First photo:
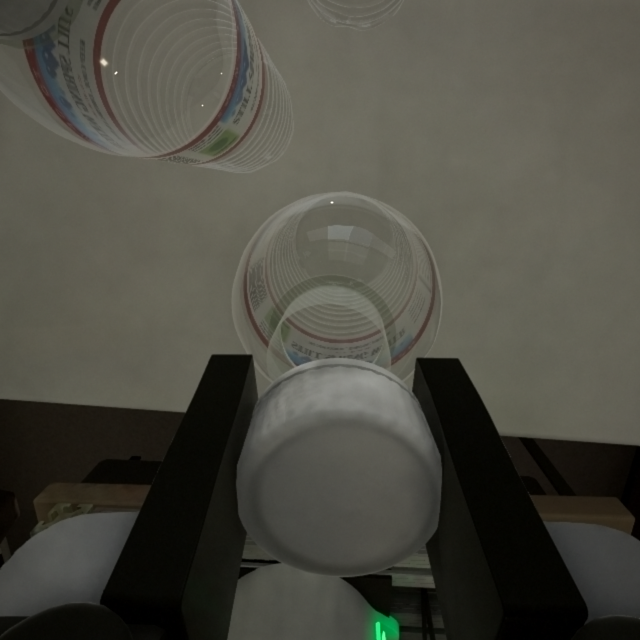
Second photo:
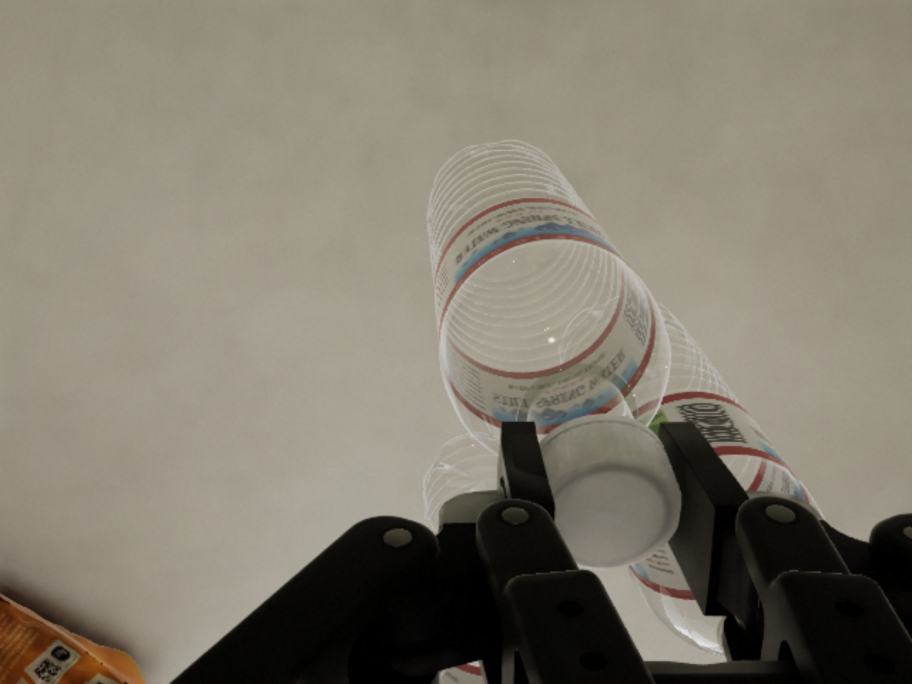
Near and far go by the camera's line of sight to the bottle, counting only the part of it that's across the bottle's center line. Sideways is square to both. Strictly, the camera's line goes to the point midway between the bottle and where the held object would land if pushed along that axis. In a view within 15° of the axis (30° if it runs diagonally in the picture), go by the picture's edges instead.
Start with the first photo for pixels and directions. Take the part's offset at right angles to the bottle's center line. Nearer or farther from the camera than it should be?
farther
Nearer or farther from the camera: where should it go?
nearer
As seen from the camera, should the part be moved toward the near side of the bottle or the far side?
near
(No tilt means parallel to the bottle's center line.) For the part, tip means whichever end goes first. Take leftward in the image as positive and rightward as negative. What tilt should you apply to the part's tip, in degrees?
-3°
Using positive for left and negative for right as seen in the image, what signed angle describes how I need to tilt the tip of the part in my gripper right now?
-3°
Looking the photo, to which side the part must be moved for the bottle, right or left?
Left
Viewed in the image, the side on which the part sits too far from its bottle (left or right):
Right
